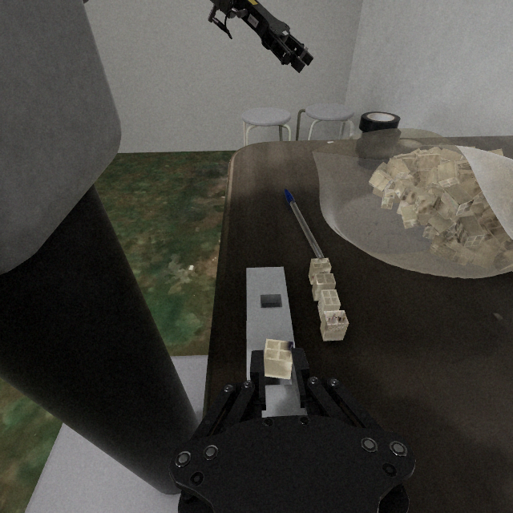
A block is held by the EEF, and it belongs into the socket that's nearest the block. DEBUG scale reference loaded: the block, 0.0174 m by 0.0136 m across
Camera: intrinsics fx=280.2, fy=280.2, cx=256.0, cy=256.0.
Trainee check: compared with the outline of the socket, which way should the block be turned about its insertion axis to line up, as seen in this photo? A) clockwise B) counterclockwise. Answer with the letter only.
B
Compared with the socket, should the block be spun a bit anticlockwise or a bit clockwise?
anticlockwise
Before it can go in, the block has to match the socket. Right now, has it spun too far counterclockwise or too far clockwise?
clockwise
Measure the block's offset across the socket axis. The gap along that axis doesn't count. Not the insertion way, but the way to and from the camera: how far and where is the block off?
2 mm too far from the camera
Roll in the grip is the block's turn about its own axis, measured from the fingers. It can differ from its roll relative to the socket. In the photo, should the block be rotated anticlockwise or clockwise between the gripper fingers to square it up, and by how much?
It should be rotated 9° anticlockwise between the fingers.
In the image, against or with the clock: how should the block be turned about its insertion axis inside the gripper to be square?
against the clock
